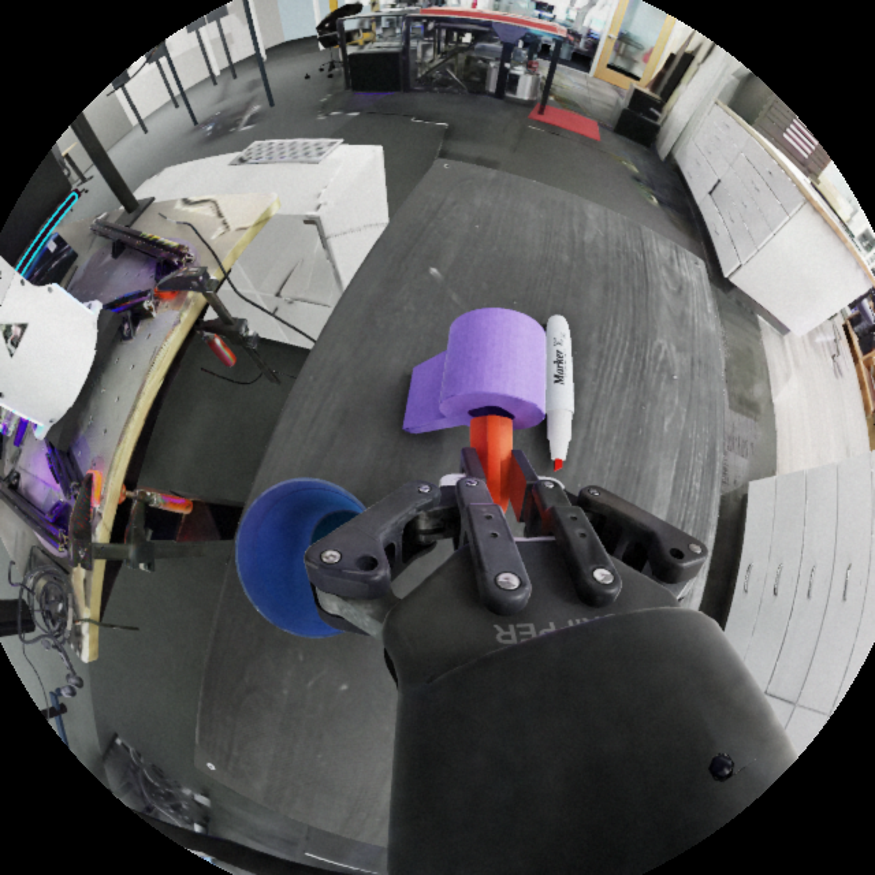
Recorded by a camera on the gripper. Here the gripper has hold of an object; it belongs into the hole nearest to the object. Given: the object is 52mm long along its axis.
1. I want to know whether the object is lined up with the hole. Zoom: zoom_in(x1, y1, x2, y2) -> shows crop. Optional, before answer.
zoom_in(420, 370, 570, 520)
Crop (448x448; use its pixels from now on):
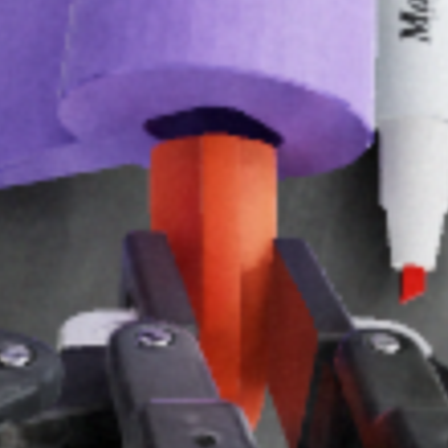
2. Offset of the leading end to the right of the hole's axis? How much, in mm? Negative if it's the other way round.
0
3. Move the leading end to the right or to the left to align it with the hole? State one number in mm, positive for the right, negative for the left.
0
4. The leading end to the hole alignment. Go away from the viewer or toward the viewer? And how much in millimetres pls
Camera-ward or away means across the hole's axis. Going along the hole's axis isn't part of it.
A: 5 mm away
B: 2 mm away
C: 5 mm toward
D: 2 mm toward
C
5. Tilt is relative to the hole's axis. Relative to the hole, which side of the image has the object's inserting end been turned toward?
Left
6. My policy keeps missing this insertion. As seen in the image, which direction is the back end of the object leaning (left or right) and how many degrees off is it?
Right, 5.8 degrees
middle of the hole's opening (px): [213, 132]
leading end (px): [213, 149]
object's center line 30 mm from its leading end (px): [213, 315]
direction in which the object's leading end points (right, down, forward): [0.04, -0.96, 0.26]
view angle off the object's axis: 71.7°
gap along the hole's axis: 2 mm
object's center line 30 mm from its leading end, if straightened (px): [196, 314]
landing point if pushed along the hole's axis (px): [213, 141]
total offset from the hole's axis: 5 mm
